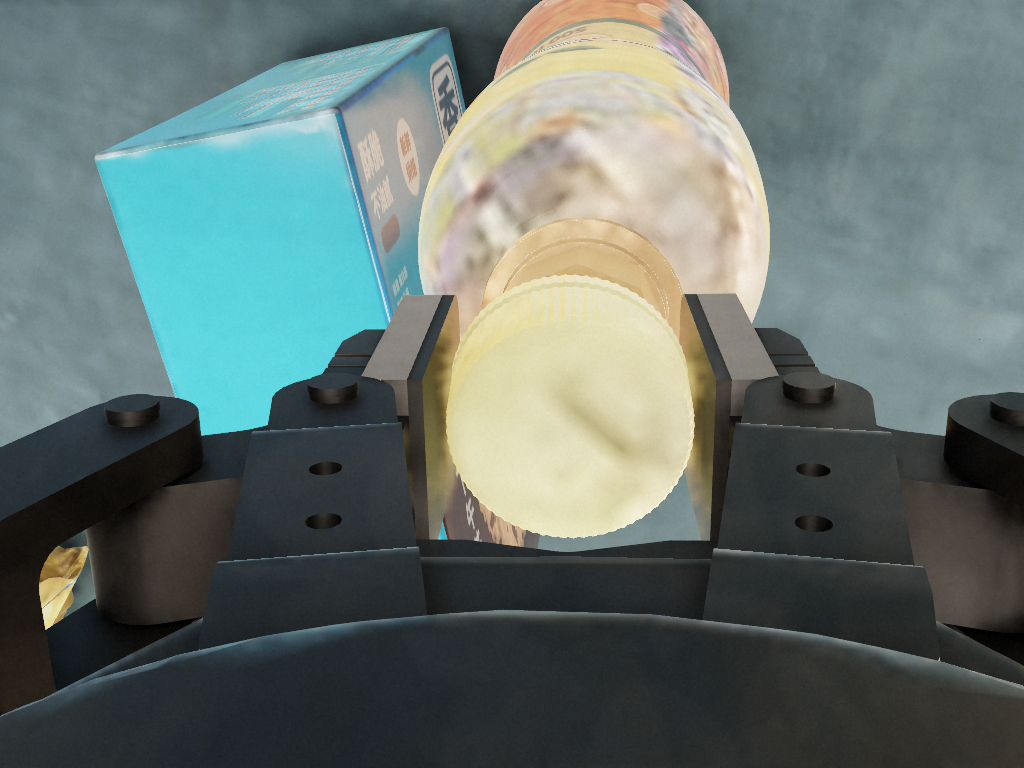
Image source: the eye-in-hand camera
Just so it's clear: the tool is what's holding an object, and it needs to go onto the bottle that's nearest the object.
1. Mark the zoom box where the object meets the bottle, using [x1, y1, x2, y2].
[450, 130, 830, 510]
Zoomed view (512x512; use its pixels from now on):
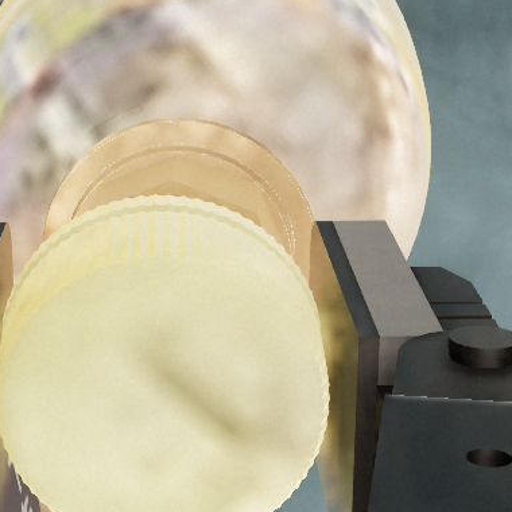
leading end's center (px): [160, 345]
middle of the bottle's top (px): [173, 291]
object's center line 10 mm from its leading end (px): [159, 390]
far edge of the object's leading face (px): [134, 483]
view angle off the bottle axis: 20.9°
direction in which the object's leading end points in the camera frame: [0.05, -0.40, 0.91]
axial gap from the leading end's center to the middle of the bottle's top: 22 mm
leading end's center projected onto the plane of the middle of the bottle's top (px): [175, 267]

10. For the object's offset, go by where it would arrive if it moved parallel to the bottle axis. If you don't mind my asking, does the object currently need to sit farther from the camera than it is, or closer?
farther

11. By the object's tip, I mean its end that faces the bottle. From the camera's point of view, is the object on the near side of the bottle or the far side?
The near side.

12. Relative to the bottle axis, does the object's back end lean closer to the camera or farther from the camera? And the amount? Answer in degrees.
farther, 0.8°
